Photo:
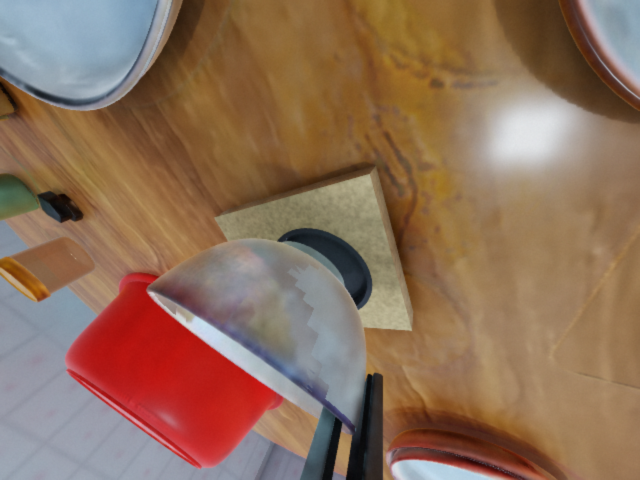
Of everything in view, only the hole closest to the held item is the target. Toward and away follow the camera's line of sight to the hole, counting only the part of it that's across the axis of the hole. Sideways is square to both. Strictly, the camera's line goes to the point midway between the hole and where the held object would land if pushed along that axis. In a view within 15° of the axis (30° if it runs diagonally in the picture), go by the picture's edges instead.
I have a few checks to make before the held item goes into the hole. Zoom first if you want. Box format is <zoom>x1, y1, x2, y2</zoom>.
<zoom>160, 120, 490, 450</zoom>
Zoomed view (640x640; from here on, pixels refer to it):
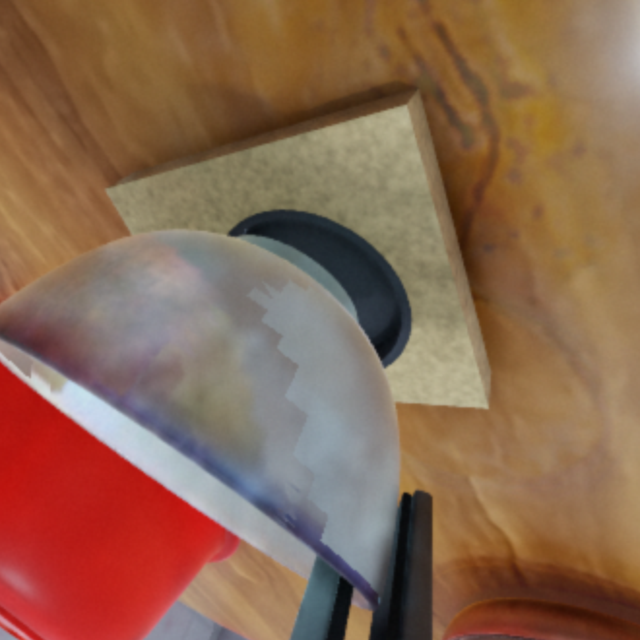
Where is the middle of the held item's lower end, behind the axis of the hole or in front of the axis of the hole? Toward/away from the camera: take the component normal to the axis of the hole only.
in front
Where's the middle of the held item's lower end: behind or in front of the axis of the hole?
in front
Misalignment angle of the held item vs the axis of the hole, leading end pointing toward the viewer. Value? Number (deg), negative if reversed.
14
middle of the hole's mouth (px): (307, 302)
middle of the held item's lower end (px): (286, 294)
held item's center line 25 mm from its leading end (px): (246, 353)
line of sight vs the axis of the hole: 47 degrees
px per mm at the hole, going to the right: 2.3
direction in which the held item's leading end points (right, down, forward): [0.47, -0.65, 0.60]
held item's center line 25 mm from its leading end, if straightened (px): (252, 345)
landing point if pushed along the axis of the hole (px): (314, 251)
